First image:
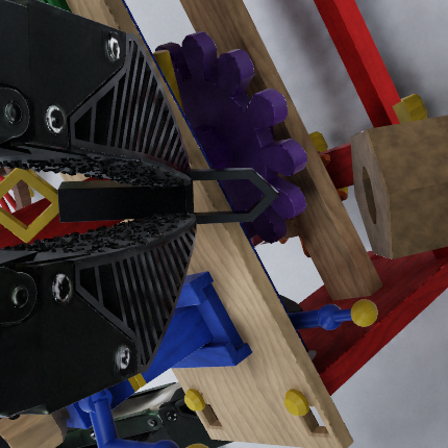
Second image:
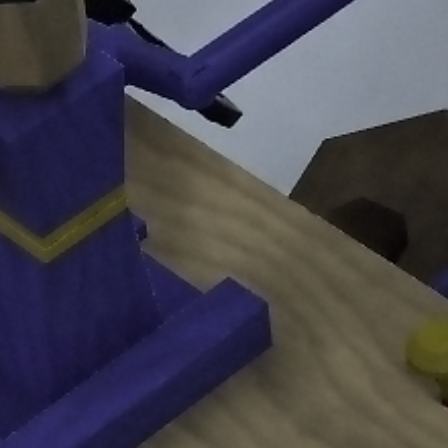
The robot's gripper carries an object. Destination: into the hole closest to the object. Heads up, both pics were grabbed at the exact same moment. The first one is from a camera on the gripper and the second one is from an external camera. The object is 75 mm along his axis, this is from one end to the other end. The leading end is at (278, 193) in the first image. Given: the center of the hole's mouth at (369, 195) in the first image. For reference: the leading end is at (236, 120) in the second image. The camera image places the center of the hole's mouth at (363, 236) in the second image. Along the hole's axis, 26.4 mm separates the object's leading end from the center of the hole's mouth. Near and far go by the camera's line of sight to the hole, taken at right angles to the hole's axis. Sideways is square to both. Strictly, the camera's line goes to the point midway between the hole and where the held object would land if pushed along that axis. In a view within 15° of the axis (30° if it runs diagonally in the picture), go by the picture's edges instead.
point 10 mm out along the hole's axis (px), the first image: (336, 201)
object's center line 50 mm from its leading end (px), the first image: (86, 200)
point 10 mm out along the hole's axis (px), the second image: (321, 202)
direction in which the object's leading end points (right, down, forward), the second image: [0.69, 0.51, 0.51]
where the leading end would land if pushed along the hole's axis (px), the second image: (348, 210)
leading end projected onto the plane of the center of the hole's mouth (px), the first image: (367, 176)
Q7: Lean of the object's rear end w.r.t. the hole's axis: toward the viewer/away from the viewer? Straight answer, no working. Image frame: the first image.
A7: toward
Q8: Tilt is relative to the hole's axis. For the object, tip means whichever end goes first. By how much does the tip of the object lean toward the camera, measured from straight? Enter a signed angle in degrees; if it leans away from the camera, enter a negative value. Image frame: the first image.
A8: -2°
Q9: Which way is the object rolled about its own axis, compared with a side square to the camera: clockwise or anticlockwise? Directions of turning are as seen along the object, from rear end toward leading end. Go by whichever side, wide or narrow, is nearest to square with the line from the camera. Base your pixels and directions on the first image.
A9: clockwise
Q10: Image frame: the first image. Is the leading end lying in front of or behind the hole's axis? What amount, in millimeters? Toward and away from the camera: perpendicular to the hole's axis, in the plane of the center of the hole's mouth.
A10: in front, 2.7 mm
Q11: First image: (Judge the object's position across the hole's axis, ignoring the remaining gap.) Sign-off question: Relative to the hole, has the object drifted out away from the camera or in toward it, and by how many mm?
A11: In toward the camera, 2.7 mm
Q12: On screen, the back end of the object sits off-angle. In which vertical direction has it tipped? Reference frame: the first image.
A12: Up
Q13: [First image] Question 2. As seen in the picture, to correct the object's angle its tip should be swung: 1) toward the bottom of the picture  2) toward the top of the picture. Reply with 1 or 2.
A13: 2
